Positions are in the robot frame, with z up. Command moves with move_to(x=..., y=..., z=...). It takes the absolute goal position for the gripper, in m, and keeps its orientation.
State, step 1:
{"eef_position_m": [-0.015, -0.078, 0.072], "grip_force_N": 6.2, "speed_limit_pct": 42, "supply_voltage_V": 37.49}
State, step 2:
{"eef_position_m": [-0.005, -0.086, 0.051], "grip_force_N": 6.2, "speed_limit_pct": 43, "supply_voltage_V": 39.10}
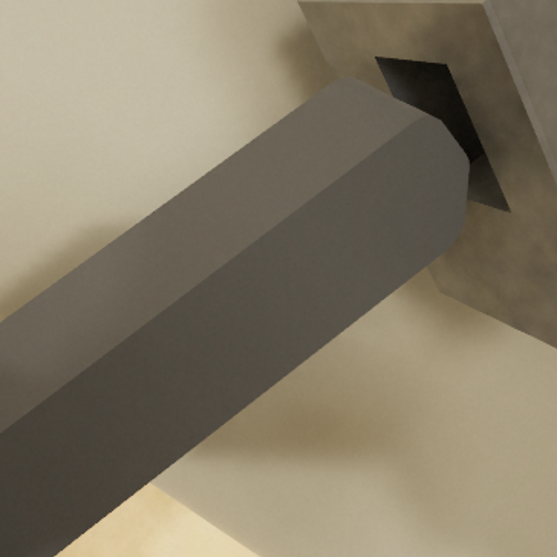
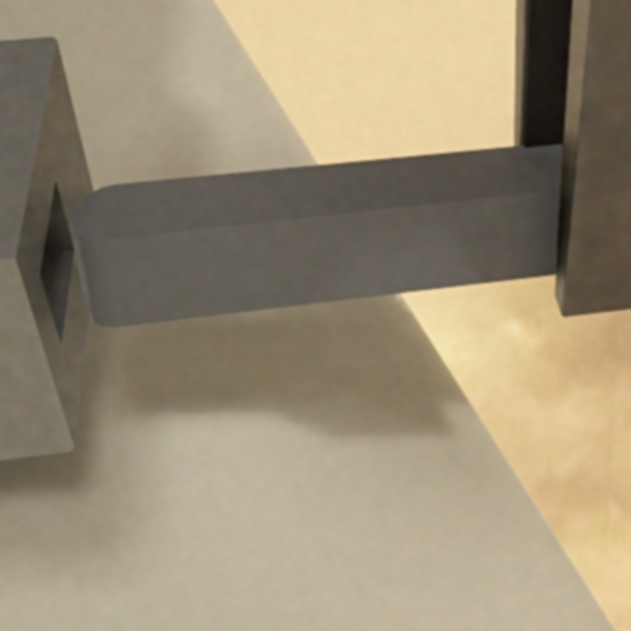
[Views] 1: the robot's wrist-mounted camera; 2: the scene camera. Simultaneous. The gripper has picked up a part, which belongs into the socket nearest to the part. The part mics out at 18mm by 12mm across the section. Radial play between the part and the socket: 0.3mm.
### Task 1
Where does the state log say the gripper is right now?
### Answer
[-0.005, -0.086, 0.051]

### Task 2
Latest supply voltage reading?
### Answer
39.10 V

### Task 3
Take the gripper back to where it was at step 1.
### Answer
move_to(x=-0.015, y=-0.078, z=0.072)
